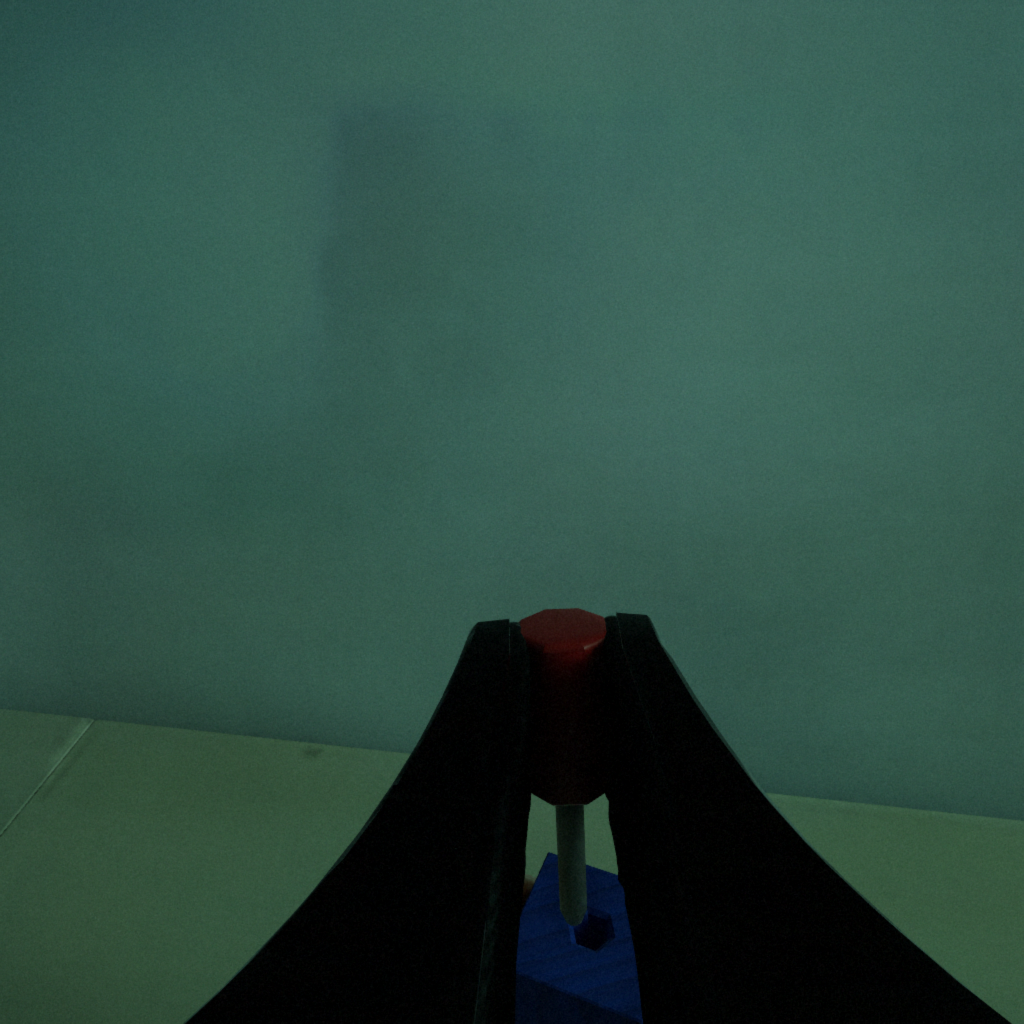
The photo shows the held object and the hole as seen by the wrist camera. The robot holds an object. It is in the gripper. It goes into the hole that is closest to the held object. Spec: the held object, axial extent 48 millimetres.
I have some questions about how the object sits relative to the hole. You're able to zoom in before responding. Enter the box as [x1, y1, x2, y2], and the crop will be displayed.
[350, 674, 700, 1024]
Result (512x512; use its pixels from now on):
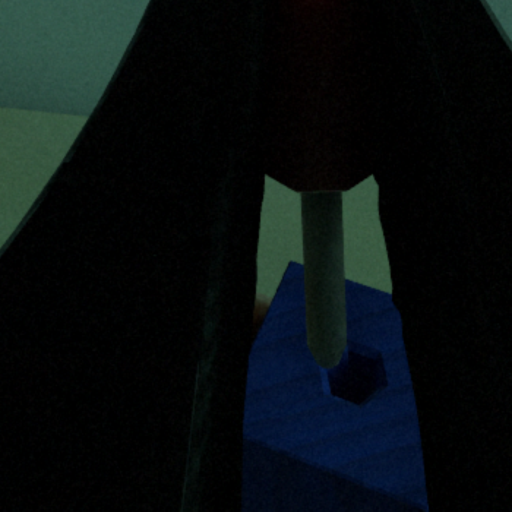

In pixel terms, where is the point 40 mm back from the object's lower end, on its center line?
(313, 7)

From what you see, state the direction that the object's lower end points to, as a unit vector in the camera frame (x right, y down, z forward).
[0.05, 0.96, 0.27]

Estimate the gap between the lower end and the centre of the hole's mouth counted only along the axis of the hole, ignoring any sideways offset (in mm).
13.0 mm

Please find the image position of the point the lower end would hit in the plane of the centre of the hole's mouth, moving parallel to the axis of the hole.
(332, 431)

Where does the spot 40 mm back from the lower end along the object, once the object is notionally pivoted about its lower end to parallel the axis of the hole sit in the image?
(307, 90)

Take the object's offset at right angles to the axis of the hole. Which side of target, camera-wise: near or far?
Near.

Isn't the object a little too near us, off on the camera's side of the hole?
Yes

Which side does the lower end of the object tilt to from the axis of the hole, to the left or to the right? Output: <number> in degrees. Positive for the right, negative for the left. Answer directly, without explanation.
-1.4

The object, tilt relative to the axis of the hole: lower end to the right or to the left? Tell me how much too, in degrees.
left, 1.4°

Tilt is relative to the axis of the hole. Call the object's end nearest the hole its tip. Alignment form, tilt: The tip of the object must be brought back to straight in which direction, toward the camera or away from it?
The tip must be brought back 16.9° away from the camera.

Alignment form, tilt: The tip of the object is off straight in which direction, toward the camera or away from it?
The tip is off straight by 16.9° toward the camera.

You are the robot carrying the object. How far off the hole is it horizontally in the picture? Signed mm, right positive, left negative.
-2.7 mm

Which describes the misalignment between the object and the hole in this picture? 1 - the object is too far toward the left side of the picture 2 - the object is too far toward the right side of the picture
1

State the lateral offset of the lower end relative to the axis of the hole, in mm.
7.0 mm
